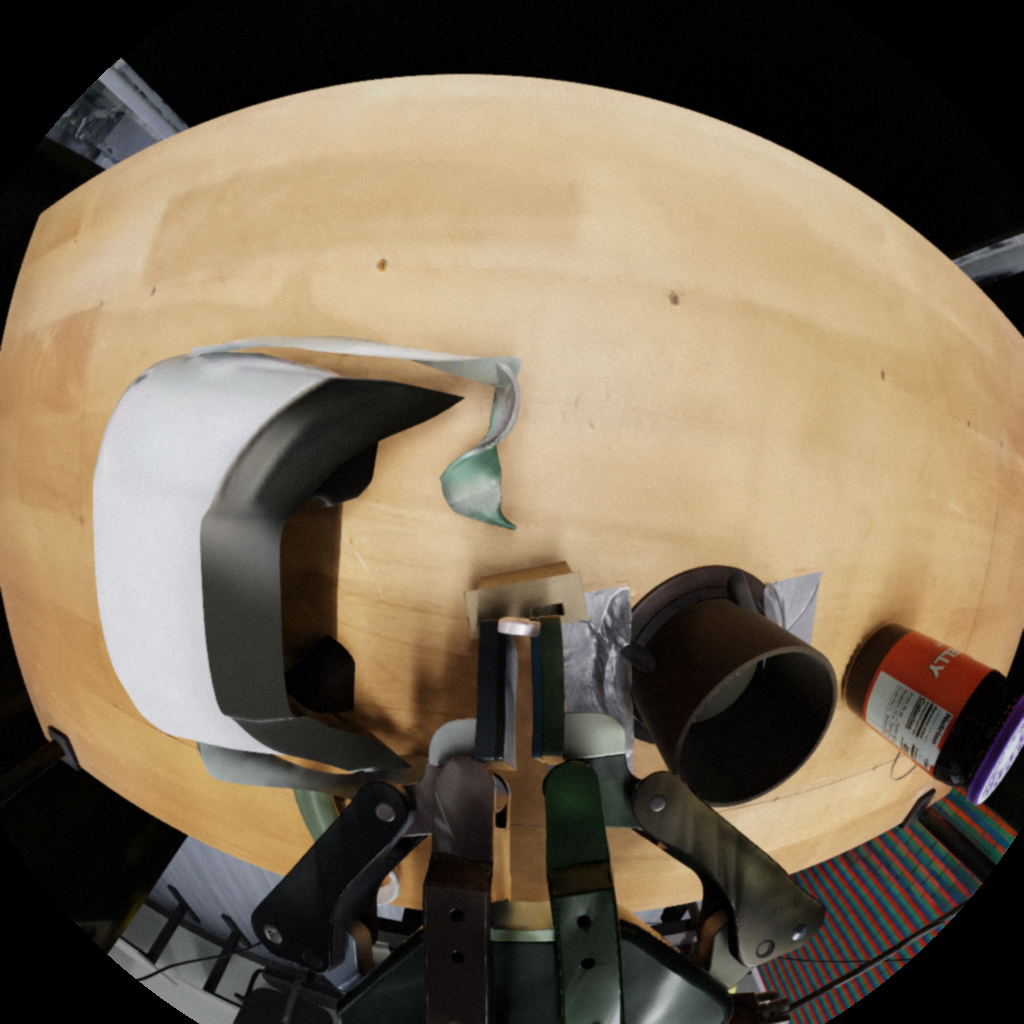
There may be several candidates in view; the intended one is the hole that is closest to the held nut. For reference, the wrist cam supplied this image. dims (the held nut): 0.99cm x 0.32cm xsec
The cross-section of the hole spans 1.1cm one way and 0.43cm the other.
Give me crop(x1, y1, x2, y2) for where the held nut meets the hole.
crop(470, 550, 590, 670)
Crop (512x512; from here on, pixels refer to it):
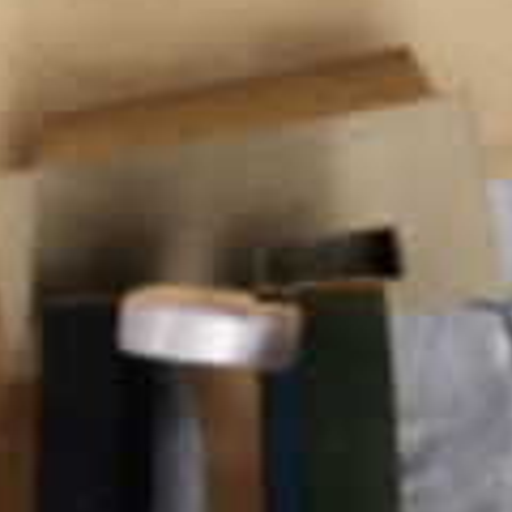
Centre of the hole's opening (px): (330, 264)
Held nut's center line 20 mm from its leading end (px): (208, 330)
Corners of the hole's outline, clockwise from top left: (253, 249), (396, 223), (406, 279), (263, 305)
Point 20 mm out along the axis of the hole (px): (329, 267)
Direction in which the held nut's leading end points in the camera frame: [0.09, 0.22, 0.97]
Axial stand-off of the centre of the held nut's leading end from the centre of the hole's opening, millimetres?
Unclear from nearly end-on: roughly 11 to 25 mm. A side view would help.
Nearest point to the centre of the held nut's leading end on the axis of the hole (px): (329, 267)
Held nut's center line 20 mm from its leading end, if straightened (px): (207, 328)
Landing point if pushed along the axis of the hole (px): (242, 306)
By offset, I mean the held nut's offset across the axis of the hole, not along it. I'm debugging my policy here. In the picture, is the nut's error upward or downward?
Downward
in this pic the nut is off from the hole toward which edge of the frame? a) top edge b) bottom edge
b
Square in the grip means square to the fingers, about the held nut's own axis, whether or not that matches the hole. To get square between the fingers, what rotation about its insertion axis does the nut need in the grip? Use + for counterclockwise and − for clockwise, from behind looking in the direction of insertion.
10°
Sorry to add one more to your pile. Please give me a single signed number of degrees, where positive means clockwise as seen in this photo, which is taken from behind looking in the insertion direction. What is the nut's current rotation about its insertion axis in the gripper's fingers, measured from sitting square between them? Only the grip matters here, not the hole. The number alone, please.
10
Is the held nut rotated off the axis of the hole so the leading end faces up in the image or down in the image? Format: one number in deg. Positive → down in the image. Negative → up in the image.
0
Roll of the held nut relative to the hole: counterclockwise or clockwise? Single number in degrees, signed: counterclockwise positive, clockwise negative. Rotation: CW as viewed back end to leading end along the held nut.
-16
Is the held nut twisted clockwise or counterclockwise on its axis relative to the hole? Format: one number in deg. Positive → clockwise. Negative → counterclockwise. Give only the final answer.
16
